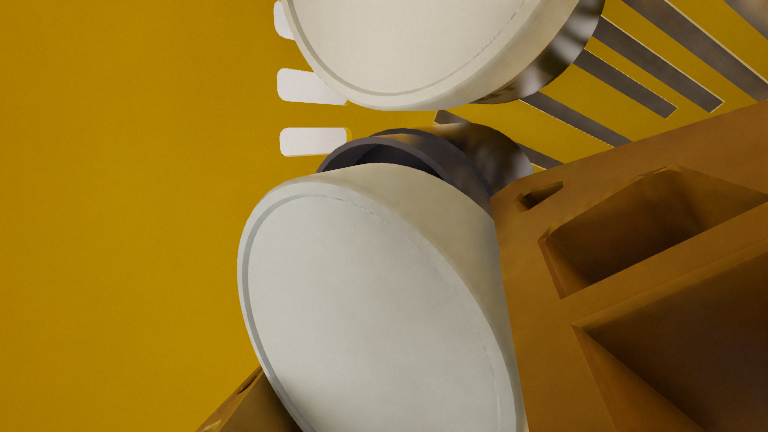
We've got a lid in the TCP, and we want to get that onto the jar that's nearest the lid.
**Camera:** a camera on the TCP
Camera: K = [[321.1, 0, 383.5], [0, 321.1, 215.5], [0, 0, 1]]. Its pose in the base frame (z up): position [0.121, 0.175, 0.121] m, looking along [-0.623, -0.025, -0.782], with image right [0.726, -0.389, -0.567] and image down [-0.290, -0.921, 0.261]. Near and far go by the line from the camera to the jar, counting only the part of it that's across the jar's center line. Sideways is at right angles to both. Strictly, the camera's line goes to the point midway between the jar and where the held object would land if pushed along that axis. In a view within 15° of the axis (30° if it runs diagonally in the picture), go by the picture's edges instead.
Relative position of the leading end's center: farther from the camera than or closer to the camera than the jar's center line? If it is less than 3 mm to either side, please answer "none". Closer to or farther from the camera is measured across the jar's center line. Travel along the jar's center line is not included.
Closer

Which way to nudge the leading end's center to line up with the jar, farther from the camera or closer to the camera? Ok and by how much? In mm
3.8 mm farther

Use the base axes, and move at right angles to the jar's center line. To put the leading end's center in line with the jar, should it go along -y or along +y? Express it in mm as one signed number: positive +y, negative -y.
10.4

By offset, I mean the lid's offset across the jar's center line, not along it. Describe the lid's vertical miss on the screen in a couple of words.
Too far down

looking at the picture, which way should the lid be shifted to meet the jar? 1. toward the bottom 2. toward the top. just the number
2

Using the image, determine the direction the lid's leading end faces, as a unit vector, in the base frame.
[0.00, -0.01, -1.00]

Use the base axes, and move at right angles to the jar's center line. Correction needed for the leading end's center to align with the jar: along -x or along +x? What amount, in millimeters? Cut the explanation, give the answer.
6.8 mm -x

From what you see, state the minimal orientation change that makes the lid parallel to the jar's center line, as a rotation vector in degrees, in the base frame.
[1, 0, 0]

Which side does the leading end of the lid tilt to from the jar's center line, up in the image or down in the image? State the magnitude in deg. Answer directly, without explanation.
1 degree down

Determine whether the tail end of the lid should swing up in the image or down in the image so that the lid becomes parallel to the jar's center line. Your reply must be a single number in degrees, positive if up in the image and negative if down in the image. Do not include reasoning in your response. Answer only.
-1

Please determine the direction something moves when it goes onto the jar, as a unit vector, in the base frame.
[0.00, 0.00, -1.00]

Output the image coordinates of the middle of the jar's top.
[378, 244]

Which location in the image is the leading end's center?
[390, 305]

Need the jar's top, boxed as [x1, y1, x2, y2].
[305, 137, 482, 338]

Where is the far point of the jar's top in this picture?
[327, 285]

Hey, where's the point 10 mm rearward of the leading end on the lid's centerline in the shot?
[357, 333]

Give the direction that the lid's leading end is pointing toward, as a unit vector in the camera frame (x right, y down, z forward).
[0.57, -0.25, 0.78]

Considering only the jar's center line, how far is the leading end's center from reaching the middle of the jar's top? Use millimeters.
11.5 mm

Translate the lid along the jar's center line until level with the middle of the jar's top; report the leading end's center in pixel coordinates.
[419, 280]

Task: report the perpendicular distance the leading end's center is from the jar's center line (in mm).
12.5
